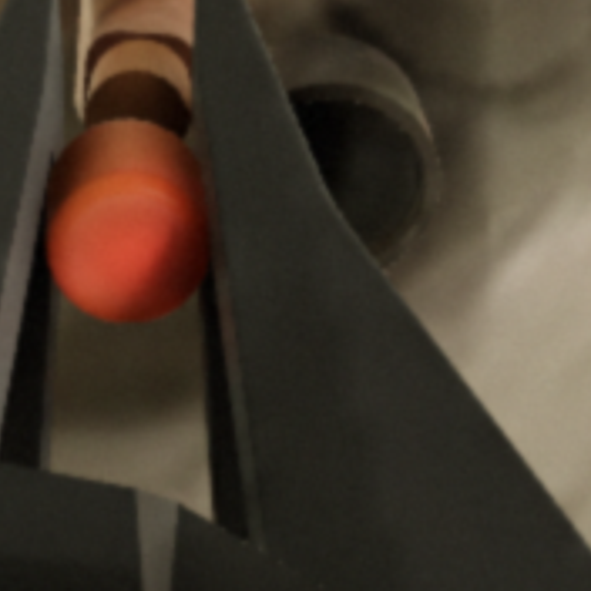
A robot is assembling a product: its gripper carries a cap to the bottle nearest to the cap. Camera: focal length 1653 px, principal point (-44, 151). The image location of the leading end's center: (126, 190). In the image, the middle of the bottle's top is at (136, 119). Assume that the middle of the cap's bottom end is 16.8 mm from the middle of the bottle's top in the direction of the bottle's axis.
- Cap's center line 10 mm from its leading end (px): (127, 237)
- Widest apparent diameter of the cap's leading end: 159 px
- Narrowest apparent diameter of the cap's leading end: 148 px
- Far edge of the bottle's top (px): (130, 168)
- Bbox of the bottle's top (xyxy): [83, 69, 188, 168]
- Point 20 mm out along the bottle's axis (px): (125, 205)
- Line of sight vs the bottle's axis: 20°
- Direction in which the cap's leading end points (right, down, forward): [0.09, -0.32, 0.94]
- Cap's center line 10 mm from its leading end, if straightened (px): (120, 240)
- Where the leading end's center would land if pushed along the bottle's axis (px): (135, 119)
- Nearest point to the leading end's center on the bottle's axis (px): (127, 190)

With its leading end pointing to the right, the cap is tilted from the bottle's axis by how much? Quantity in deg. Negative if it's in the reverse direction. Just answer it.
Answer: -3

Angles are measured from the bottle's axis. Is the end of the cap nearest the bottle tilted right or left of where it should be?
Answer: left

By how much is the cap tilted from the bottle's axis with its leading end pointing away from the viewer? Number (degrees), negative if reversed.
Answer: 2
